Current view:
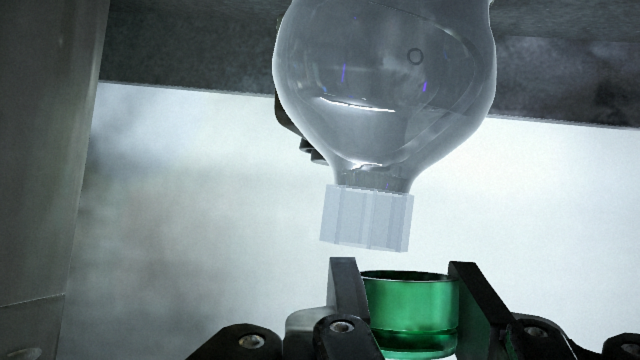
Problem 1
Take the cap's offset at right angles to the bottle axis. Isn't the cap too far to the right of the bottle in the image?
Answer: Yes

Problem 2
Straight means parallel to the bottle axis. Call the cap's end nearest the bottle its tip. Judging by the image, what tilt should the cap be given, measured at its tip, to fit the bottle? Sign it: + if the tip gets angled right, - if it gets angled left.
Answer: 6°

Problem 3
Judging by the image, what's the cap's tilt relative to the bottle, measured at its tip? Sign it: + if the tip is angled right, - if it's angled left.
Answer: -6°

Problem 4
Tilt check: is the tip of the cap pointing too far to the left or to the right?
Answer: left
